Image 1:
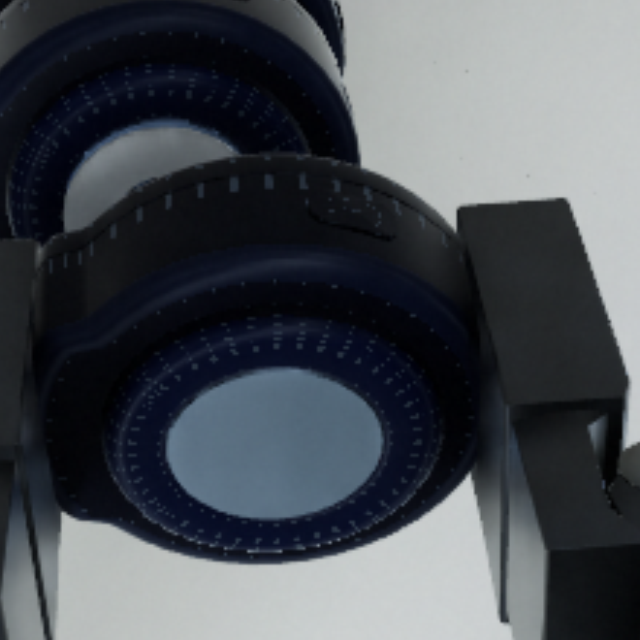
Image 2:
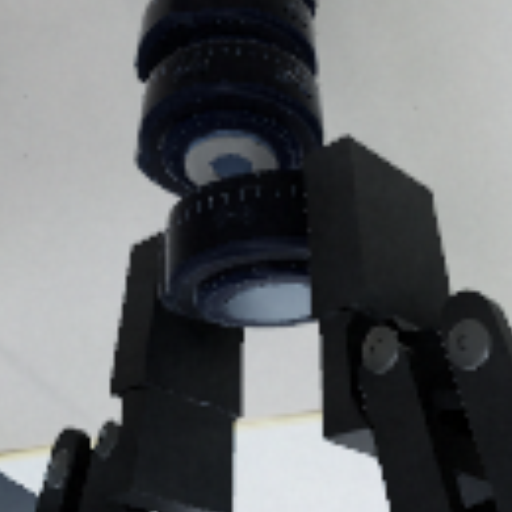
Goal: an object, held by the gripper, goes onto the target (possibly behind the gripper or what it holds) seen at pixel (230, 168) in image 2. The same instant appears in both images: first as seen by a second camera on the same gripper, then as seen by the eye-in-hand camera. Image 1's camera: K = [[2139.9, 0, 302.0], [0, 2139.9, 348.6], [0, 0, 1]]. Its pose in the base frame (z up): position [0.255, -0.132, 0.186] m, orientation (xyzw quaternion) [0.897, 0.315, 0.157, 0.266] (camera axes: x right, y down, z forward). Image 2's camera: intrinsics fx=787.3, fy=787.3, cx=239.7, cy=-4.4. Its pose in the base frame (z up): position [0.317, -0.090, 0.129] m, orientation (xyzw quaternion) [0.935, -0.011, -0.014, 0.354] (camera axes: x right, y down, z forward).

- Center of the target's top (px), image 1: (163, 218)
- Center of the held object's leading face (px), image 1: (251, 317)
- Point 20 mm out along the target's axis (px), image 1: (183, 384)
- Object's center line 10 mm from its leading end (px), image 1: (259, 424)
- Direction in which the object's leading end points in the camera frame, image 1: [-0.07, -0.70, 0.71]
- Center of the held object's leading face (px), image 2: (266, 218)
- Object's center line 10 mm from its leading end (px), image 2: (271, 289)
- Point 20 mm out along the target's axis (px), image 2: (226, 291)
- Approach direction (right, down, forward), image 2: [0.02, -0.66, 0.75]
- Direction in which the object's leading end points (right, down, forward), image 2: [-0.05, -0.76, 0.64]
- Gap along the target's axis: 10 mm
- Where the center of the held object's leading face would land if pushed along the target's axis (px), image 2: (265, 161)
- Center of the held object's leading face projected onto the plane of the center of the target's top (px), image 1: (237, 238)
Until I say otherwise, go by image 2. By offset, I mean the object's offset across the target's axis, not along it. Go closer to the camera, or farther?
Farther.
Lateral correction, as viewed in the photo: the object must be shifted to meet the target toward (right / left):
Left
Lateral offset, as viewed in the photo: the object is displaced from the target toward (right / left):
Right
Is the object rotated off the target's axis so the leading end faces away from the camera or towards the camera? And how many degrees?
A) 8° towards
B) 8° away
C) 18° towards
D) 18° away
A
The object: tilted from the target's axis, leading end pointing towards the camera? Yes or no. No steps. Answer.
Yes
